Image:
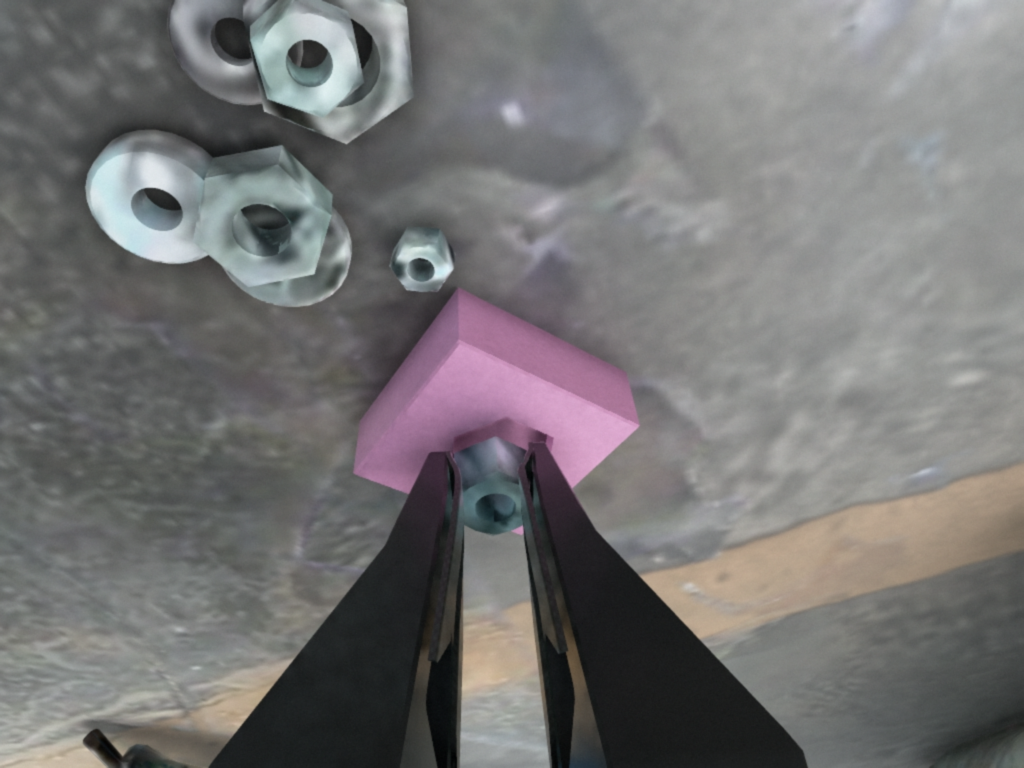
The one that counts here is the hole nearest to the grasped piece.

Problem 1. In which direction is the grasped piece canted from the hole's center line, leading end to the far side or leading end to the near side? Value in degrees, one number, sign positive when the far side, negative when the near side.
4.0
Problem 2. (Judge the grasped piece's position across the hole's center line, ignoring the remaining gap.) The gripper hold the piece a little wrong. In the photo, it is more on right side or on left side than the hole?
Left side
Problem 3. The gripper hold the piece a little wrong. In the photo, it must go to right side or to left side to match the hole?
Right side
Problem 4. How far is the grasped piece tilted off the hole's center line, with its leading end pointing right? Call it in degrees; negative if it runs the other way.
-0.3
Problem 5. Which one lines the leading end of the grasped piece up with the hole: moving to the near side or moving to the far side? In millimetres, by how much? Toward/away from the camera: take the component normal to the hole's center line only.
0.1 mm to the far side
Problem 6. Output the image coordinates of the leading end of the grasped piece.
[493, 467]
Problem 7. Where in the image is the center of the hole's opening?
[501, 457]
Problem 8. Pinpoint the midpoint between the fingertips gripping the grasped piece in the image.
[494, 478]
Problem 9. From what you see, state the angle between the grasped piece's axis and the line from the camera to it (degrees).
44.9
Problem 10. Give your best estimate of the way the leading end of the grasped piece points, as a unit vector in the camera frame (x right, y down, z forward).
[-0.06, -0.62, 0.78]
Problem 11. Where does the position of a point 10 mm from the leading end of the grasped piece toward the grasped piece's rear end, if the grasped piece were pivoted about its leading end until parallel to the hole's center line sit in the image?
[495, 506]
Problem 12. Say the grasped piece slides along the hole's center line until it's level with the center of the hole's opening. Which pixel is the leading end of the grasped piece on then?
[492, 457]
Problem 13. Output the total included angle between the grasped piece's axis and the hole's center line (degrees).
4.0
